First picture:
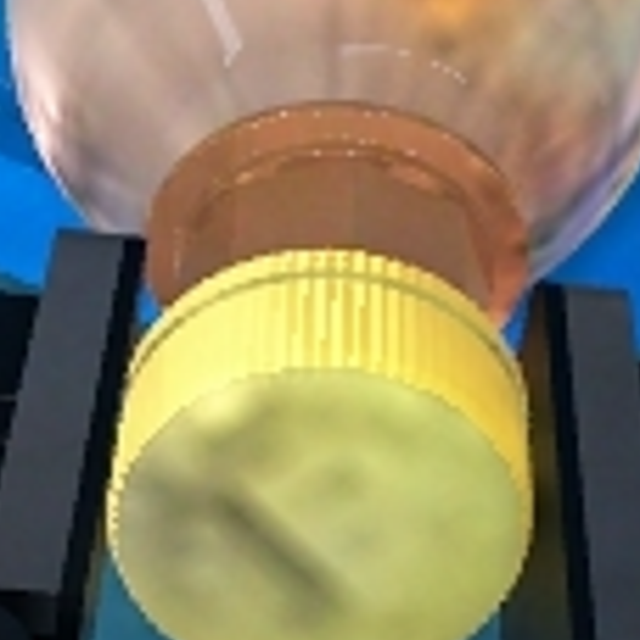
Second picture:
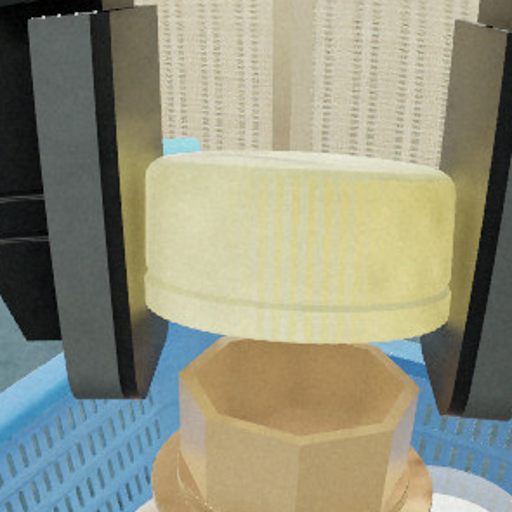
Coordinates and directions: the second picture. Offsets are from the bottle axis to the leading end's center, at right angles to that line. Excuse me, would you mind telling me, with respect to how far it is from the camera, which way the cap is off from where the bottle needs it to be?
Too far from the camera

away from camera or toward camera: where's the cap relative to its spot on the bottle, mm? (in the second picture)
away from camera, 1.8 mm

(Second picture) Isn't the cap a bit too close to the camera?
No

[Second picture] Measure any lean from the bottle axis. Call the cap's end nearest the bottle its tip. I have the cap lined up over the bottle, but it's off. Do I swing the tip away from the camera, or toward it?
Away from the camera.

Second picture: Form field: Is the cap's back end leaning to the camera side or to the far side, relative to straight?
The back end leans 9° to the far side.

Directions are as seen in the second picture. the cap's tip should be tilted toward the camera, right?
no

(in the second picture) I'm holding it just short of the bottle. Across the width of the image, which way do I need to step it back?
To the right.

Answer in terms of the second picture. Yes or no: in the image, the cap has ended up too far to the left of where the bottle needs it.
Yes

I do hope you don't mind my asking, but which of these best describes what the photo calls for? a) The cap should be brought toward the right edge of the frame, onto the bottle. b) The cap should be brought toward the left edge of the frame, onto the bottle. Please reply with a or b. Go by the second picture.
a
